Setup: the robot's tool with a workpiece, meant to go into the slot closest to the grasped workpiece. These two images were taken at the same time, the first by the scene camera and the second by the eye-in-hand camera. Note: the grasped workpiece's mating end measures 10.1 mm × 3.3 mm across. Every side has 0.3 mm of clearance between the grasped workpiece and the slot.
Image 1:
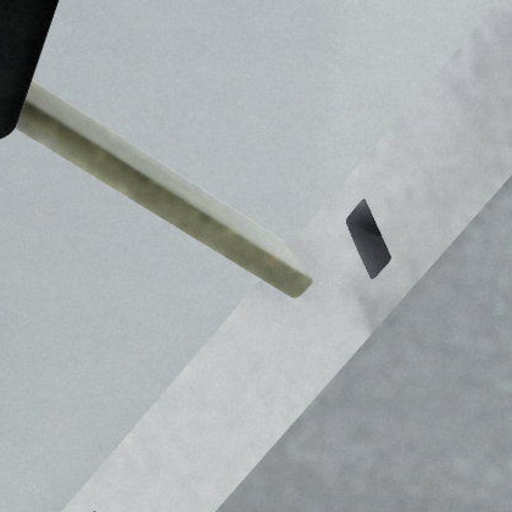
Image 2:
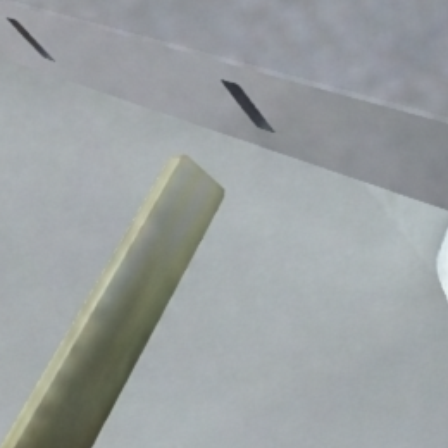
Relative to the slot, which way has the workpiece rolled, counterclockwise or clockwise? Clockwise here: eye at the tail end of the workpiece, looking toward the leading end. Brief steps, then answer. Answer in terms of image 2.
Across its leading end, its midline runs from (177, 152) to (221, 192)
Matched to the slot, that would run from (181, 152) to (216, 192)
So it's rolled about 11° counterclockwise
So: Counterclockwise
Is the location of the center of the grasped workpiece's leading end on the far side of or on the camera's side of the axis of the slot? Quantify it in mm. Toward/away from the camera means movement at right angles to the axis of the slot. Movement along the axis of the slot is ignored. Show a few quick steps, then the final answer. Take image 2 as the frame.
Image 2: leading end at (199, 172), slot at (247, 106)
Image 1: leading end at (289, 270), slot at (367, 239)
Let g be the gap along the axis, d the offset away from image 2's camera, and s the offset to the right in image 2
s ≈ 0.1 mm
In image 2 it looks 11.4 mm out along the axis: 0.95 g + 0.31 d = 11.4
In image 1 it looks 6.5 mm across the axis (down is positive): 0.98 d - 0.18 s = 6.5
Solving: g = 9.8 mm, d = 6.7 mm
So: Far side, 6.7 mm
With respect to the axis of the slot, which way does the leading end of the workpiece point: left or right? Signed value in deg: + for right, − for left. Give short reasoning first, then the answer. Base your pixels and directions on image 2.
Leading end at (199, 172)
30 mm back along its center line: (94, 361)
If it were straight, that would be at (69, 349)
The difference has a component of 26.8 px right
At about 7.67 px/mm, that's 26.8 / 7.67 = 3.5 mm
Its tail end leans asin(3.5 / 30) = 7° that way, so its leading end points left
So: -7
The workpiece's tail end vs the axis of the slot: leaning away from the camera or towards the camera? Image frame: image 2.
Towards
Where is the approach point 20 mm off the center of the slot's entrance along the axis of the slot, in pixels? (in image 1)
(236, 189)
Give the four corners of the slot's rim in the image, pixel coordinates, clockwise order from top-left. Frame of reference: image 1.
(364, 196), (392, 258), (371, 282), (343, 220)
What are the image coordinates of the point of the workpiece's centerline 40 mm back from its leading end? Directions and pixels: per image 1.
(52, 122)
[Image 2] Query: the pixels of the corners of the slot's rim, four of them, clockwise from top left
(218, 78), (238, 84), (276, 133), (256, 127)
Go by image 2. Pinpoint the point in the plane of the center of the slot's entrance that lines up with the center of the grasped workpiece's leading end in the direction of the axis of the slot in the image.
(239, 118)
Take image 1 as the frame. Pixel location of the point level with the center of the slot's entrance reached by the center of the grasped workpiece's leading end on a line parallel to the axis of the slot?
(353, 294)
